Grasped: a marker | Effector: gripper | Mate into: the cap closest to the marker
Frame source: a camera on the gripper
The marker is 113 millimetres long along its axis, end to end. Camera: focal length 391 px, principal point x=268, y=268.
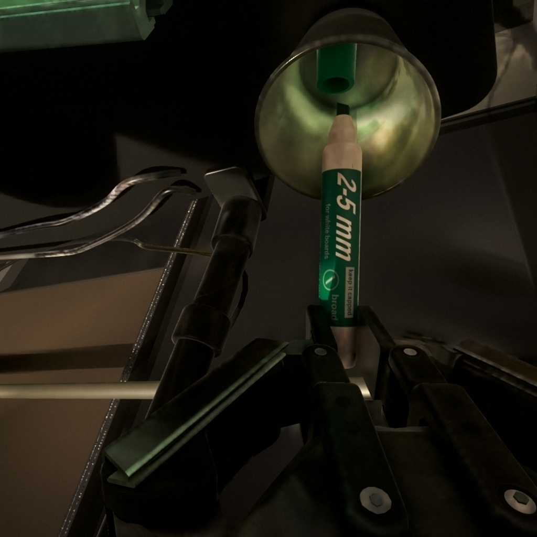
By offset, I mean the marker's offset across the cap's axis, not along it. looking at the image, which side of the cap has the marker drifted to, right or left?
right

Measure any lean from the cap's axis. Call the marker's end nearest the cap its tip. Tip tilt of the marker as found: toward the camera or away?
As found, the tip is tilted 3.6° toward the camera.
